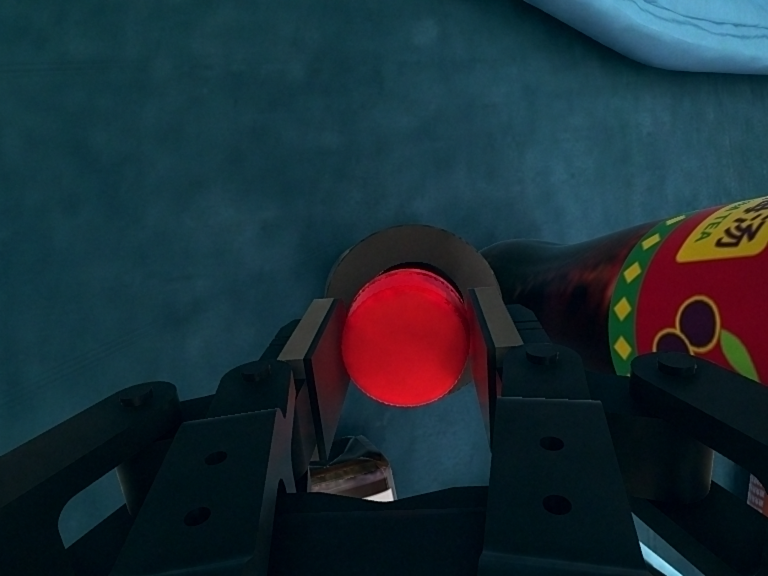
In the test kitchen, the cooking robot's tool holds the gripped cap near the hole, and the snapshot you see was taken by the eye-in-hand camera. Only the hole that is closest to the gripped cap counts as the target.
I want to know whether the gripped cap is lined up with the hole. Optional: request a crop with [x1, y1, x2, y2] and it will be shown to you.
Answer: [310, 230, 510, 430]
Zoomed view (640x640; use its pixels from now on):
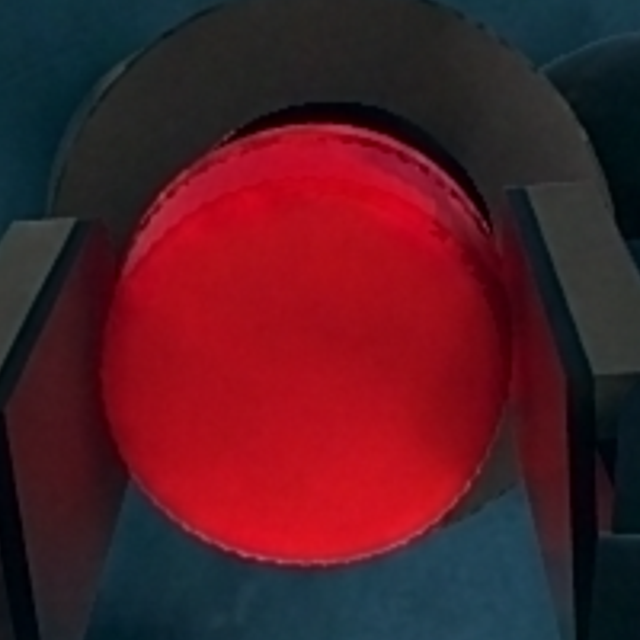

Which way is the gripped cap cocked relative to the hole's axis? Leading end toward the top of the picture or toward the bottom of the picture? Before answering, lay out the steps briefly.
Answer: Leading end at (312, 310)
10 mm back along its center line: (310, 353)
If it were straight, that would be at (304, 331)
The difference has a component of 22.2 px toward the bottom of the picture
At about 13.04 px/mm, that's 22.2 / 13.04 = 1.7 mm
Its back end leans asin(1.7 / 10) = 10° that way, so its leading end points toward the top of the picture
Answer: Up

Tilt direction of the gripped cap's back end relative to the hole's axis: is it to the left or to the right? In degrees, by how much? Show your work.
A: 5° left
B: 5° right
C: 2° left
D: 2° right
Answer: Leading end at (312, 310)
10 mm back along its center line: (310, 353)
If it were straight, that would be at (304, 331)
The difference has a component of 5.9 px to the right
At about 13.2 px/mm, that's 5.9 / 13.2 = 0.4 mm
Its back end leans asin(0.4 / 10) = 2° that way, so its leading end points to the left
Answer: D

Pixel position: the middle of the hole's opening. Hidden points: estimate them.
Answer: (326, 270)

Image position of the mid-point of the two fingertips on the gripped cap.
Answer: (309, 350)

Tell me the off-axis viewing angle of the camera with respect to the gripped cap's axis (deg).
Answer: 19

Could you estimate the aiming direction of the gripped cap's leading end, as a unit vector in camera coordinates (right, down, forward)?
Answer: [0.06, -0.26, 0.96]

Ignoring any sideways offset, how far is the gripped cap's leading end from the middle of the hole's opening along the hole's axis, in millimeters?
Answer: Unclear from nearly end-on: roughly 15 to 32 mm. A side view would settle it.

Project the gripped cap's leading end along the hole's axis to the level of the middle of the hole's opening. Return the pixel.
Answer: (325, 273)
